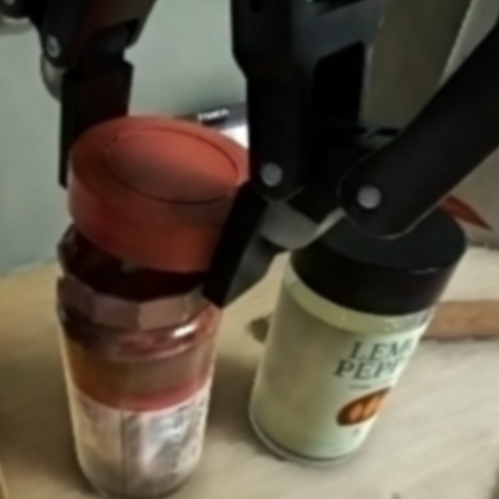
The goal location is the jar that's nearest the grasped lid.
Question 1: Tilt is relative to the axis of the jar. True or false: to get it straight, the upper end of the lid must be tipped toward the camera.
False
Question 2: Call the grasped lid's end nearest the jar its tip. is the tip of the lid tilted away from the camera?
yes
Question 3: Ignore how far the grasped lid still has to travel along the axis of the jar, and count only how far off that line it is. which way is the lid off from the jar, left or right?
right
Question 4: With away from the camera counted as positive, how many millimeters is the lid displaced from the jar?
4.3 mm
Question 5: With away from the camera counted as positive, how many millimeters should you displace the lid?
-4.3 mm
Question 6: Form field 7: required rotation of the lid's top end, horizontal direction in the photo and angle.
Left, 9°
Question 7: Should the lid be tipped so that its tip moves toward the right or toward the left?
Its tip should move toward the right.
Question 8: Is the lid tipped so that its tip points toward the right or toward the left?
Its tip points toward the left.
